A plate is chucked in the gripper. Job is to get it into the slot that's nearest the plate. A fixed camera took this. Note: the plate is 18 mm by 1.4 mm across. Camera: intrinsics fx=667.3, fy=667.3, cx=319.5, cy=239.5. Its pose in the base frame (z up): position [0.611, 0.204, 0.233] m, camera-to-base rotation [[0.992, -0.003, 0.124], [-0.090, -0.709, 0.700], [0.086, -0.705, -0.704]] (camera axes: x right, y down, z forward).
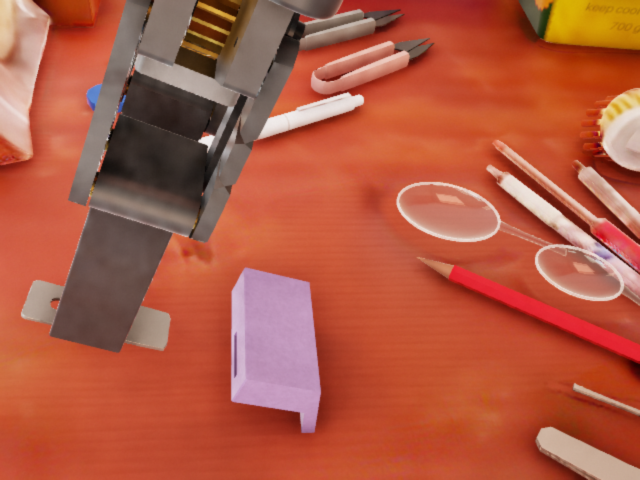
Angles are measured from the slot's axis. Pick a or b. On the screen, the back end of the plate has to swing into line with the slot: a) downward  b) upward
a

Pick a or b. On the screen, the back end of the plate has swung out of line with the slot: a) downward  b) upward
b

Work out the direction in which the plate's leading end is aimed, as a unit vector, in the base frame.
[0.94, -0.06, -0.35]

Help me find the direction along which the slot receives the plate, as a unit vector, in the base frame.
[0.94, 0.00, -0.34]

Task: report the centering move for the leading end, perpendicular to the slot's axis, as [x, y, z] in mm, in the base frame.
[-0.7, -2.5, -2.1]

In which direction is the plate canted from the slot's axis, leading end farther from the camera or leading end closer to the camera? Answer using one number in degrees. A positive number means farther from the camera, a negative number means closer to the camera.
-2

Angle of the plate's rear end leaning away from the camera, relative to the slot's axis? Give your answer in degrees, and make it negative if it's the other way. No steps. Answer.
2

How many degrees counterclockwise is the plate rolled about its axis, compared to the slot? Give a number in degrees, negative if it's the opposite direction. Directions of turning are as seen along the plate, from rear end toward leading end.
6

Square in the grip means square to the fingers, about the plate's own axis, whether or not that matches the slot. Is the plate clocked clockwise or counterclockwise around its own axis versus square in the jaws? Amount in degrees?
Counterclockwise, 2°

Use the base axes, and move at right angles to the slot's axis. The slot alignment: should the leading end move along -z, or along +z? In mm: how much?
-z, 2.1 mm

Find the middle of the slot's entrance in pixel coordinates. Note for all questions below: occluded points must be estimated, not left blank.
[235, 354]

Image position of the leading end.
[168, 332]

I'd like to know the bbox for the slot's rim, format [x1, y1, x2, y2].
[234, 331, 236, 378]

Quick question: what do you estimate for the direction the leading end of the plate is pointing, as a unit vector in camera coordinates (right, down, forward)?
[0.91, 0.28, 0.32]

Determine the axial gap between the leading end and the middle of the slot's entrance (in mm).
25.7 mm

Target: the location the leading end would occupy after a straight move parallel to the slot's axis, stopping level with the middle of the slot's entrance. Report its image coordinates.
[237, 345]

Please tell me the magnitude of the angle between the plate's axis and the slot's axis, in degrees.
4°
